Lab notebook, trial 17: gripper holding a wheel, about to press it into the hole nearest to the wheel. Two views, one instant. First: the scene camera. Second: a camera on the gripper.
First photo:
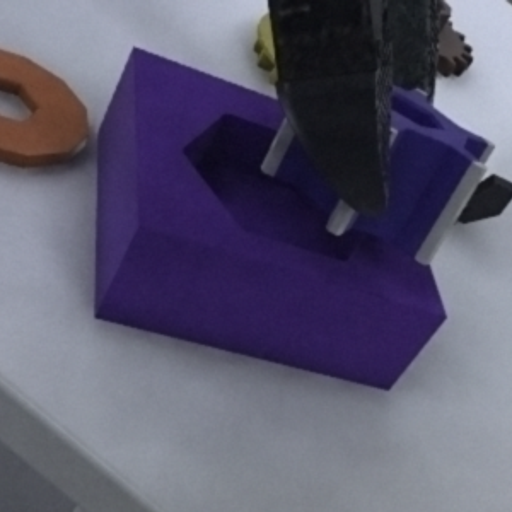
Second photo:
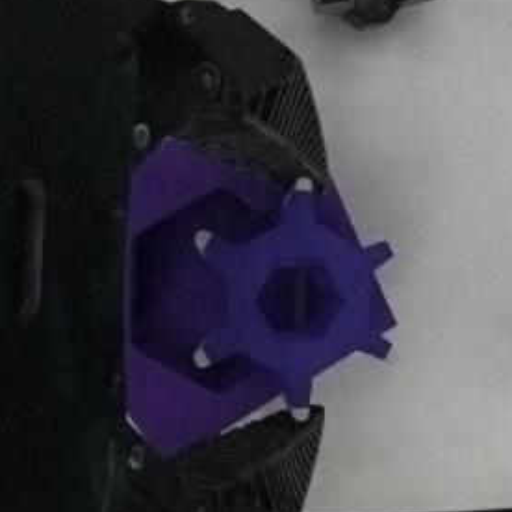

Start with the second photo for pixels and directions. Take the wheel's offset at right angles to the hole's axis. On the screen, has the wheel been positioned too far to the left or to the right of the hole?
It has been positioned too far to the right.

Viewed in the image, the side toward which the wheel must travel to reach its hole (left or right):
Left

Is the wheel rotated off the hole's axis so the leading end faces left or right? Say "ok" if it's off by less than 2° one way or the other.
right

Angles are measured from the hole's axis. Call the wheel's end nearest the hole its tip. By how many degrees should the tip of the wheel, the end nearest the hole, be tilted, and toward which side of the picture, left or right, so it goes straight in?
3° to the left

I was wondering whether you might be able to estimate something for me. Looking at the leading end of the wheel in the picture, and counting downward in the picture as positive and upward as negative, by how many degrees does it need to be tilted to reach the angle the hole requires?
-11°

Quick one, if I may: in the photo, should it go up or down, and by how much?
Up, 4 mm
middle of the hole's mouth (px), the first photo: (284, 184)
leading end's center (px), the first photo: (354, 203)
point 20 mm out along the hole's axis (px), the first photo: (310, 138)
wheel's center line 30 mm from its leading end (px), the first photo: (397, 126)
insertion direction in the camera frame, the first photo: [-0.45, 0.66, 0.60]
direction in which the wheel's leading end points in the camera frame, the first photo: [-0.44, 0.78, 0.45]
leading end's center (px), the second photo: (286, 299)
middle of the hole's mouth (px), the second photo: (218, 293)
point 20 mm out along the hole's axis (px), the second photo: (221, 303)
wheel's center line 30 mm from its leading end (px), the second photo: (296, 299)
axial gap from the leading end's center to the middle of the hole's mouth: 9 mm
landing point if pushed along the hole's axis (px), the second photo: (282, 294)
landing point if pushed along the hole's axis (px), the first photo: (341, 223)
